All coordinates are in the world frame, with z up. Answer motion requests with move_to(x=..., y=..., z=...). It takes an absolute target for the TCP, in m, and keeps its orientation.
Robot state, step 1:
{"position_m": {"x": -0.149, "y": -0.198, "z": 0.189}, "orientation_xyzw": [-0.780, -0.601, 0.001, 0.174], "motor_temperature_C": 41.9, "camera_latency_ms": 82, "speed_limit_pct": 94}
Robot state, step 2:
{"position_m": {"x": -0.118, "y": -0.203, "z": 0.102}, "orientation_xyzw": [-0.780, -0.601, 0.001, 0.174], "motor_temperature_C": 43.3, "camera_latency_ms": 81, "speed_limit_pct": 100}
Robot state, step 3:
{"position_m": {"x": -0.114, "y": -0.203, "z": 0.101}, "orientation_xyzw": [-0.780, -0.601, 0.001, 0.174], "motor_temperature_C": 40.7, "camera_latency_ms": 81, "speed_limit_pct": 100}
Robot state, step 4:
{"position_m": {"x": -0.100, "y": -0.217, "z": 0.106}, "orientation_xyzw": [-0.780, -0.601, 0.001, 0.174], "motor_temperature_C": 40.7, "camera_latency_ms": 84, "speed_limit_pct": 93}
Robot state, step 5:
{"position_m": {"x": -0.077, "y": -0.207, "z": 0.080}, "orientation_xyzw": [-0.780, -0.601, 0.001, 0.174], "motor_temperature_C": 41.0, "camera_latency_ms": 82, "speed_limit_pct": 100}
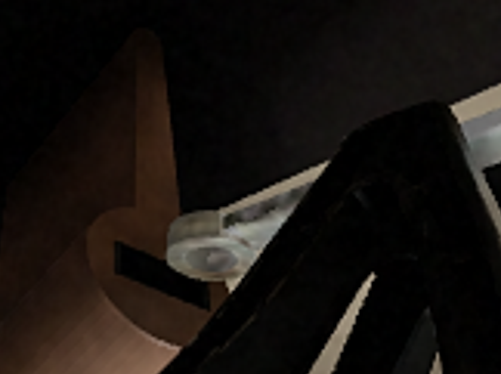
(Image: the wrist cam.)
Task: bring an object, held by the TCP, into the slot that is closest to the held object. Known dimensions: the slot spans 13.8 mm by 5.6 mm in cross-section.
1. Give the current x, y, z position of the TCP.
{"x": -0.077, "y": -0.207, "z": 0.080}

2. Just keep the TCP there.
move_to(x=-0.077, y=-0.207, z=0.080)
